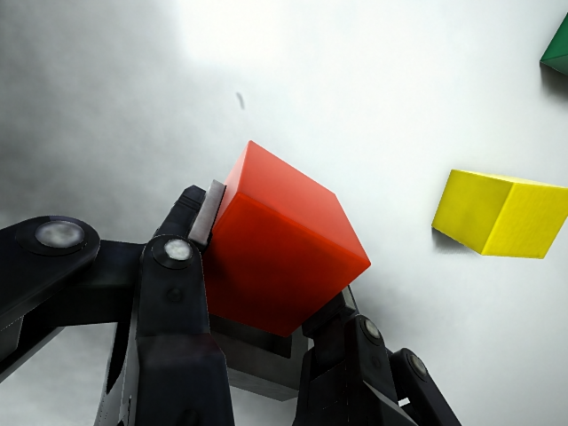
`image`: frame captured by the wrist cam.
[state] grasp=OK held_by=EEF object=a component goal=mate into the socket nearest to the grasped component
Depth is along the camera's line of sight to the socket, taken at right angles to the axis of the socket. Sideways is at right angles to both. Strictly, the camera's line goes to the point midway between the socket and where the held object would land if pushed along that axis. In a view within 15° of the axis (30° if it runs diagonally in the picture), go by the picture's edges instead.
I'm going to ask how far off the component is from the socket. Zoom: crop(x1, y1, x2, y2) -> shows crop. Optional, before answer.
crop(60, 76, 410, 426)
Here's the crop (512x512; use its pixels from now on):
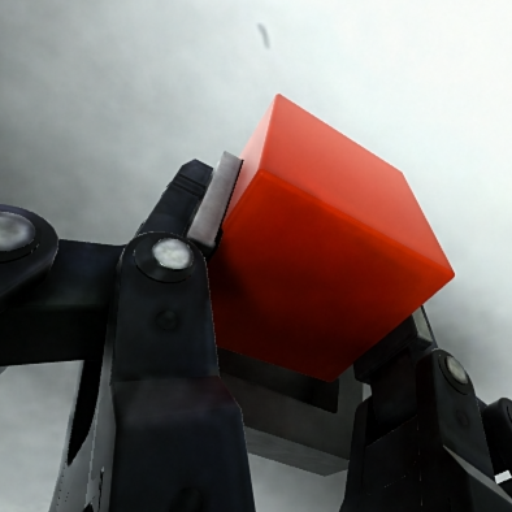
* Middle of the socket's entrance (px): [281, 309]
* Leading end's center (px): [262, 287]
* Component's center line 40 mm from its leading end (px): [334, 197]
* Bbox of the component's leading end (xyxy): [156, 209, 331, 384]
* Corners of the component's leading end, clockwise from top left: [207, 209], [322, 263], [331, 384], [156, 329]
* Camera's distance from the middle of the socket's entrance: 12.2 cm
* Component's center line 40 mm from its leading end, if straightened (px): [330, 210]
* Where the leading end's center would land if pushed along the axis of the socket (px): [252, 298]

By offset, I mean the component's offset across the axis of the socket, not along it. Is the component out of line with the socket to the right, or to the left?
left

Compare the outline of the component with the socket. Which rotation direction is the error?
Counterclockwise

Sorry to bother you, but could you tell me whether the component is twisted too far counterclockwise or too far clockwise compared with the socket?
Counterclockwise

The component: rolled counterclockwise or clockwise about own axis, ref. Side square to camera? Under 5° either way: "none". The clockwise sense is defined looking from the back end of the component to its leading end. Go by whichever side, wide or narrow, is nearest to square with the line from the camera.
Counterclockwise

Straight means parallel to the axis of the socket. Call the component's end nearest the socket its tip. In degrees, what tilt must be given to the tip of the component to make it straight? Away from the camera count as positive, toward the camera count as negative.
+10°

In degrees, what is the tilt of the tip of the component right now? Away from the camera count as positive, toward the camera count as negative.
-10°
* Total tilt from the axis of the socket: 10°
